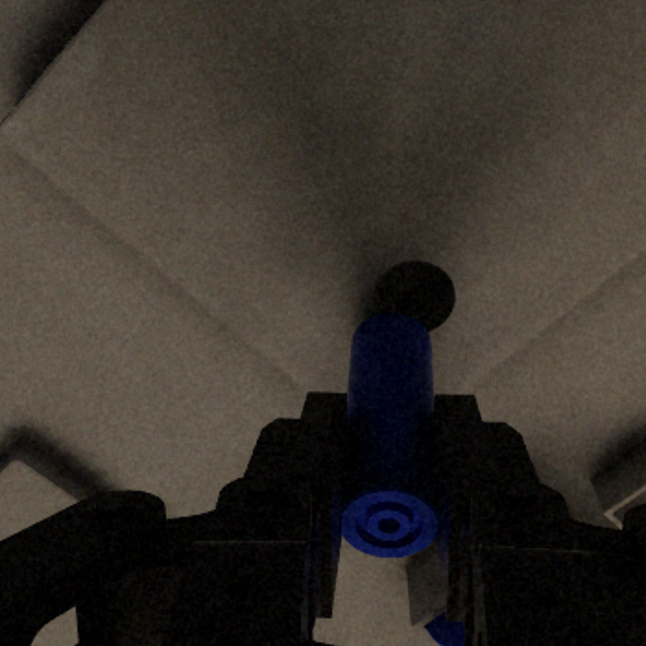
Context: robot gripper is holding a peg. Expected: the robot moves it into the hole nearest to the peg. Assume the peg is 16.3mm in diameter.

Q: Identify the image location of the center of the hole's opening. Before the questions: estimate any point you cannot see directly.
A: (413, 298)

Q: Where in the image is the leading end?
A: (391, 344)

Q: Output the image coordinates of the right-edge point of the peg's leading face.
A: (431, 341)

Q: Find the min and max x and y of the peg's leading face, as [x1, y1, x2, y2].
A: [351, 311, 431, 376]

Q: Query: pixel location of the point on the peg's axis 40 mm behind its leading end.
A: (389, 486)

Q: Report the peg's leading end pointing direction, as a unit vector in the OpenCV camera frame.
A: [0.05, -0.56, 0.82]

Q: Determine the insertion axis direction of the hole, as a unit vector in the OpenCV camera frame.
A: [0.00, -0.48, 0.88]

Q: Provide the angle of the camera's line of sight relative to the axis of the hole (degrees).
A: 28°

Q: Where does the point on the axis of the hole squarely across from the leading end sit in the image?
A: (415, 310)

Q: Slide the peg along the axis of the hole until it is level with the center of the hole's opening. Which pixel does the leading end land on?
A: (390, 331)

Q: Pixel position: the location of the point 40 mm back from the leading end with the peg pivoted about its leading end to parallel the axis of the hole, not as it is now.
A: (402, 469)

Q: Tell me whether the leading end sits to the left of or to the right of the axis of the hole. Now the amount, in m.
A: Left, 0.0056 m

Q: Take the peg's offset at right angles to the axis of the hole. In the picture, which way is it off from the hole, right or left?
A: left

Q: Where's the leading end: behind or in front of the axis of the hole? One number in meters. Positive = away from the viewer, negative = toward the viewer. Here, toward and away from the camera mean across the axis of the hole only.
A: 0.0071

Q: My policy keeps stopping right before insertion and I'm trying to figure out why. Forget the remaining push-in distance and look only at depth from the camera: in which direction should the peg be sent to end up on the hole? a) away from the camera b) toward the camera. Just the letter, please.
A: b

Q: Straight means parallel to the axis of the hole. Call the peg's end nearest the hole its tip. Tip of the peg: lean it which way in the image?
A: Left

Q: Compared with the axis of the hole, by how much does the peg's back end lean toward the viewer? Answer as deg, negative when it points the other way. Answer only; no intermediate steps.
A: -5

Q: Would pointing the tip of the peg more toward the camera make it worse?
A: Yes
